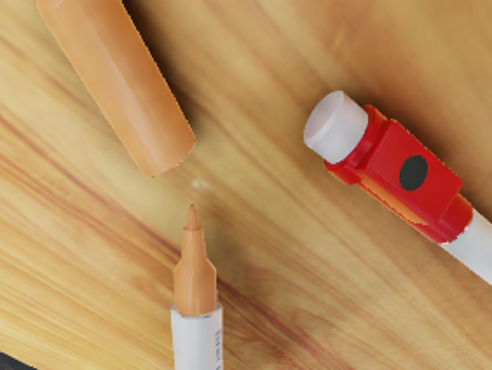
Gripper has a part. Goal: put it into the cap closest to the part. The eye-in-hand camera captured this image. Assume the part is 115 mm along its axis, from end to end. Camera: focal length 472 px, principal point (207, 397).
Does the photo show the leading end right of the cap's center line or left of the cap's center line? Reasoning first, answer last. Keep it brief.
Leading end at (191, 204), cap at (169, 156)
Gap along the axis ≈ 10.8 mm
Pushed straight in, it lands at (165, 160)
Its miss has a component of 5.4 px left
Scale that way ≈ 5.1 px/mm
Offset = 5.4 / 5.1 = 1.1 mm
So: Left
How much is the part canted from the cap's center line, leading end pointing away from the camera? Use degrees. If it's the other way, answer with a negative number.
9
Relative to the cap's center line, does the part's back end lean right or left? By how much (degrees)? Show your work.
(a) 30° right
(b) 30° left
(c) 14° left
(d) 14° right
Leading end at (191, 204)
30 mm back along its center line: (196, 327)
If it were straight, that would be at (248, 298)
The difference has a component of 58.0 px left
At about 3.89 px/mm, that's 58.0 / 3.89 = 14.9 mm
Its back end leans asin(14.9 / 30) = 30° that way, so its leading end points right
So: b
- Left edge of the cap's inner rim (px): (147, 173)
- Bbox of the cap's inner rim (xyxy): [146, 138, 192, 175]
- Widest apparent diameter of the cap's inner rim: 55 px
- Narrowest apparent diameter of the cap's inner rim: 21 px
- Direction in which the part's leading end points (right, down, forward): [-0.02, -0.79, -0.61]
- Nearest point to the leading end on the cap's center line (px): (195, 201)
